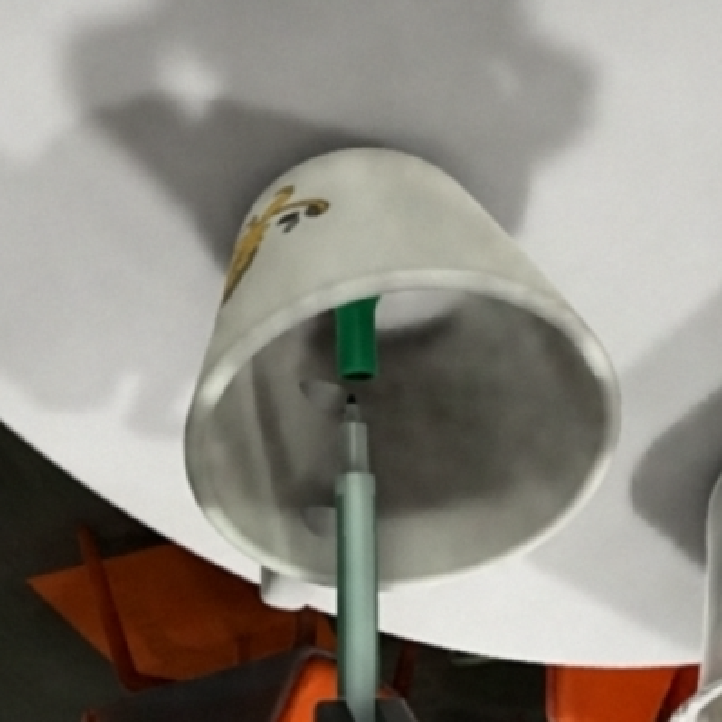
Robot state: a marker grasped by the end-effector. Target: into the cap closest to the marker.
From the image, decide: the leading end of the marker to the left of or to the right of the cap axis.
Left
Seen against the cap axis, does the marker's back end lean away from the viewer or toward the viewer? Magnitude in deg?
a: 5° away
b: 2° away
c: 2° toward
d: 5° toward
c
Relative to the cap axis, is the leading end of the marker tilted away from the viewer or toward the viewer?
Away
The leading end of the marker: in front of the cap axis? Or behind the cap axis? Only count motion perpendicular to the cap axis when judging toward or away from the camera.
In front
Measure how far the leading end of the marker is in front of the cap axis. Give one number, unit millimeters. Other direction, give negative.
3
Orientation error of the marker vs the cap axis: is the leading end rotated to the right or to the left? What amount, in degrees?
Left, 1°
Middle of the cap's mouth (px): (358, 376)
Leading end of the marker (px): (351, 394)
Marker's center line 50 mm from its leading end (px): (357, 593)
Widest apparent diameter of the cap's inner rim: 28 px
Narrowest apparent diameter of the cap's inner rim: 9 px
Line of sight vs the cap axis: 71°
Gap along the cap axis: 6 mm
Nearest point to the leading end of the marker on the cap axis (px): (358, 398)
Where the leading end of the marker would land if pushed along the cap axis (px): (350, 372)
